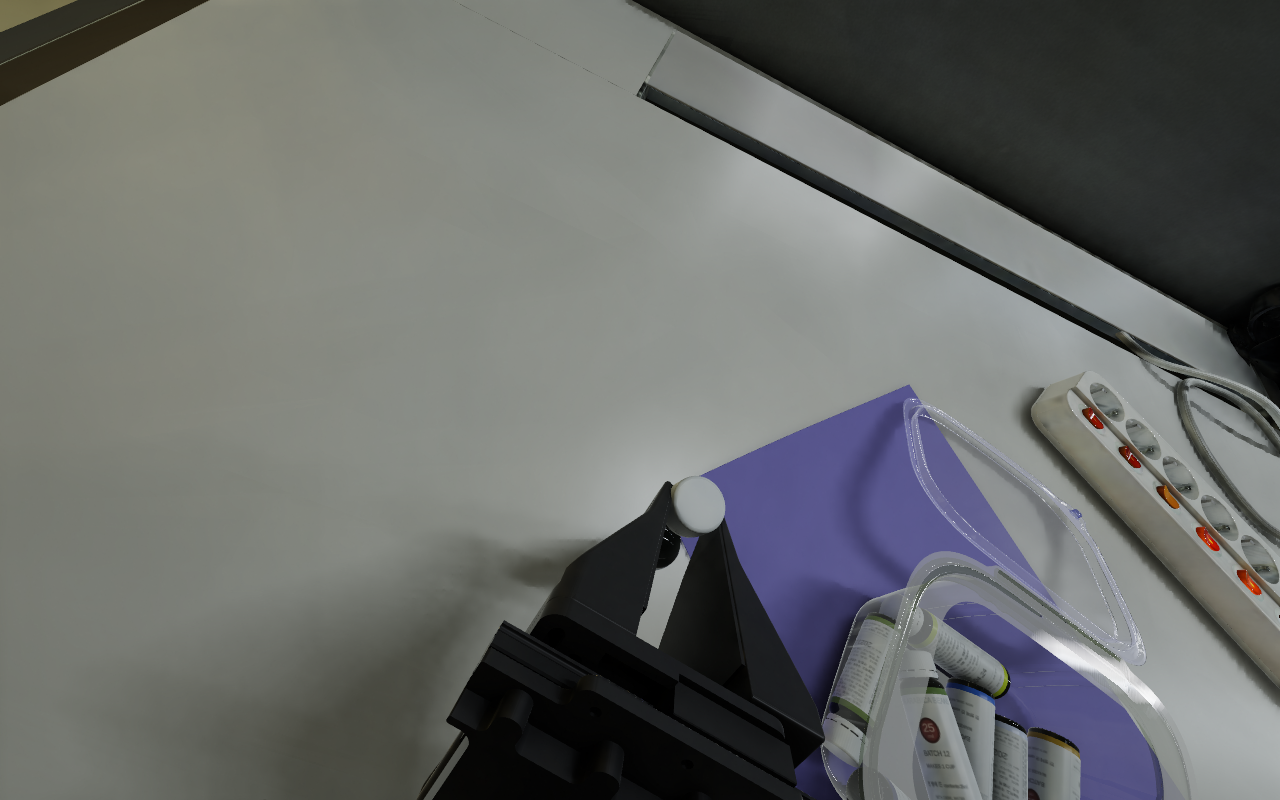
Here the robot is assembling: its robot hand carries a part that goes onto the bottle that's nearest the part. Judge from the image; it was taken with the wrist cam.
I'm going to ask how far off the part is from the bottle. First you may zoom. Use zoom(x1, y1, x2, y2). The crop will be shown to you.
zoom(600, 450, 730, 580)
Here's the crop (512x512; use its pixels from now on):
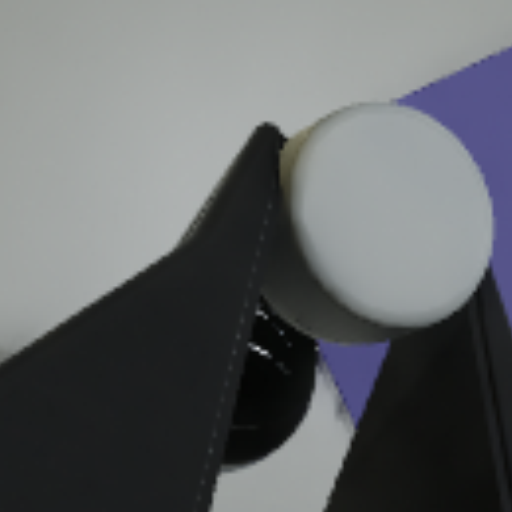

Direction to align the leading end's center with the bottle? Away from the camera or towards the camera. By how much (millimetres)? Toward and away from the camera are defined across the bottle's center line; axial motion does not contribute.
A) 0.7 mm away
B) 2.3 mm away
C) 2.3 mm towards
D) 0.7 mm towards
C

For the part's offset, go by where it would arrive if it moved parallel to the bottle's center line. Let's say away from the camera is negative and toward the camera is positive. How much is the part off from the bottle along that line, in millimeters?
-2.3 mm

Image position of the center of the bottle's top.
[251, 349]

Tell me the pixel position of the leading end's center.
[339, 236]

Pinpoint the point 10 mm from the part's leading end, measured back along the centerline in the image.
[379, 217]

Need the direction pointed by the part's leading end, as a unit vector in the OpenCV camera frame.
[-0.29, 0.41, 0.87]

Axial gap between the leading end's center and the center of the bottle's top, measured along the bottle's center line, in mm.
28.3 mm

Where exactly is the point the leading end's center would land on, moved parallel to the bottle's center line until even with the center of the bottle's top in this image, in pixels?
[244, 284]

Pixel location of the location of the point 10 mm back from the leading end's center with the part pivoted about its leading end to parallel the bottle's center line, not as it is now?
[380, 216]
